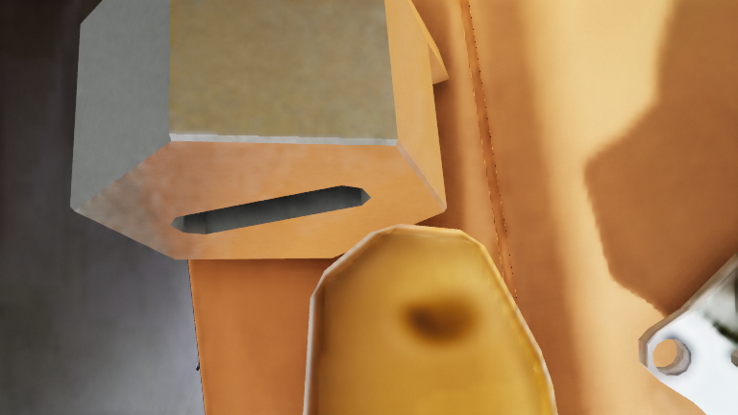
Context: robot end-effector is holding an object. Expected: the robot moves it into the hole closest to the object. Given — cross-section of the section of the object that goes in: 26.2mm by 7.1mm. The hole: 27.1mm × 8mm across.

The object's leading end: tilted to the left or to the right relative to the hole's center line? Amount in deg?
Left, 1 degree
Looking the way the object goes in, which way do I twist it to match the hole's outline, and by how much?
Counterclockwise, 13°
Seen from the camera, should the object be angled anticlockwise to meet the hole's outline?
Yes
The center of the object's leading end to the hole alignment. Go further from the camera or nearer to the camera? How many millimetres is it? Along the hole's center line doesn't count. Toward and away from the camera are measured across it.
Further, 10.9 mm
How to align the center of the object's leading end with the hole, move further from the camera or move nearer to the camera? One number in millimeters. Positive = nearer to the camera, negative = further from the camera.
-10.9
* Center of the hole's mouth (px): (268,211)
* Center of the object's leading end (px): (407,227)
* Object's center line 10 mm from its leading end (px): (417,311)
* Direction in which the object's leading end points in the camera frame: [-0.10, -0.93, 0.35]
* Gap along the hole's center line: 7.1 mm
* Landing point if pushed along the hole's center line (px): (401,170)
